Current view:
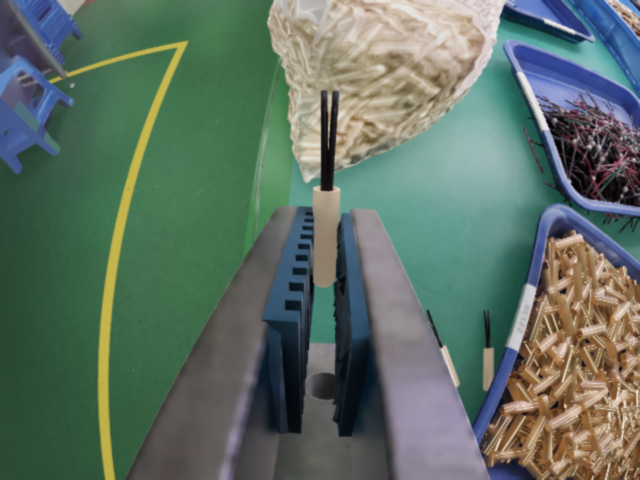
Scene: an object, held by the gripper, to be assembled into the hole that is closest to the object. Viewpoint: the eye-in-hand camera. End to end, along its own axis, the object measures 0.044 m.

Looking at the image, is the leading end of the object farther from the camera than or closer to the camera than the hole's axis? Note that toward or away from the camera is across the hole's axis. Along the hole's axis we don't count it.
farther
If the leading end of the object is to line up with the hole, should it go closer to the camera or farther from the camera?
closer
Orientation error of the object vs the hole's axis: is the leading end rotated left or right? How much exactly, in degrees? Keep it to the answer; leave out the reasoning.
right, 0.7 deg
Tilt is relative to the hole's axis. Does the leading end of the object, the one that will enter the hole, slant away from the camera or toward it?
away
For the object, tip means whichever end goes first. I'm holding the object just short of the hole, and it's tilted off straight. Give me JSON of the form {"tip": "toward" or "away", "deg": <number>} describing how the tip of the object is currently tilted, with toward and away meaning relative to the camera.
{"tip": "away", "deg": 6.2}
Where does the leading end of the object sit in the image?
(323, 283)
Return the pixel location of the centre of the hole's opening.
(325, 385)
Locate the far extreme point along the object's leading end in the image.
(323, 277)
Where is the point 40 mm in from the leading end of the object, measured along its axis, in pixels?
(329, 107)
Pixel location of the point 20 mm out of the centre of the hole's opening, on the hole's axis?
(329, 328)
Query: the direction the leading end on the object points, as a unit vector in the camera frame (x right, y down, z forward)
[-0.03, 0.92, 0.39]
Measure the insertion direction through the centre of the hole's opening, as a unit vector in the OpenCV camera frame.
[-0.05, 0.96, 0.29]
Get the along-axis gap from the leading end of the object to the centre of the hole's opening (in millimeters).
31.2 mm
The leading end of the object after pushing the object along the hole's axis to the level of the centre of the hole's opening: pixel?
(317, 379)
